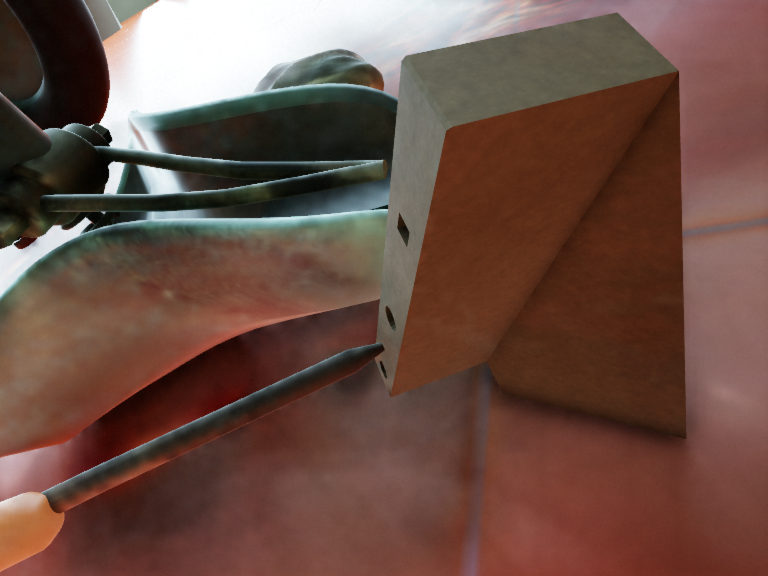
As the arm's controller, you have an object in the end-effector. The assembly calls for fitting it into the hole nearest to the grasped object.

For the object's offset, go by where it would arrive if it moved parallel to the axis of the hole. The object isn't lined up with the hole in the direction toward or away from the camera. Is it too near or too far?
Too far

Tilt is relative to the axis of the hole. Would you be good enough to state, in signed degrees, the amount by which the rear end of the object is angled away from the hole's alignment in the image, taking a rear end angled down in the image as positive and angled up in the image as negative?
+5°

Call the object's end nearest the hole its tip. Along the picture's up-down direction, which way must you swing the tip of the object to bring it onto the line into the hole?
Downward

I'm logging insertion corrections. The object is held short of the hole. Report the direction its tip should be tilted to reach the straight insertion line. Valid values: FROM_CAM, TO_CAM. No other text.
FROM_CAM

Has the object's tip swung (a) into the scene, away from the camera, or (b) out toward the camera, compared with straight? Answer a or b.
b

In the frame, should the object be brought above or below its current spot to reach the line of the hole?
Above
